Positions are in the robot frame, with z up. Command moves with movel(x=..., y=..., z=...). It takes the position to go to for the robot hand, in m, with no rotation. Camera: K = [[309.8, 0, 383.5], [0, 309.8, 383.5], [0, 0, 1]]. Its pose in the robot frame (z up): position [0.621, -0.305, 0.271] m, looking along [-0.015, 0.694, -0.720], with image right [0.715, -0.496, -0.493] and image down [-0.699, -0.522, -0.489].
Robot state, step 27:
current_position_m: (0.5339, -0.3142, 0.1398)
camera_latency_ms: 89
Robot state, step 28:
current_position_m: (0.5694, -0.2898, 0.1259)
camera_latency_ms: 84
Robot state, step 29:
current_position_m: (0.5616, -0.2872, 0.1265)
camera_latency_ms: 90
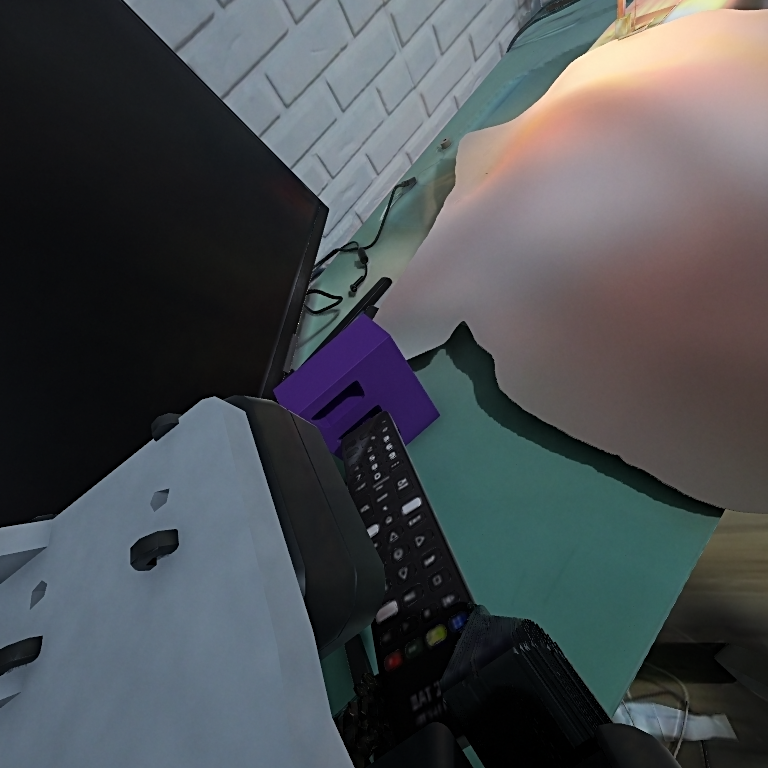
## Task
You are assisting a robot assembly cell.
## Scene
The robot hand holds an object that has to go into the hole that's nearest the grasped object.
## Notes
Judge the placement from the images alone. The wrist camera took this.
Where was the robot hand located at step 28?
(0.5694, -0.2898, 0.1259)
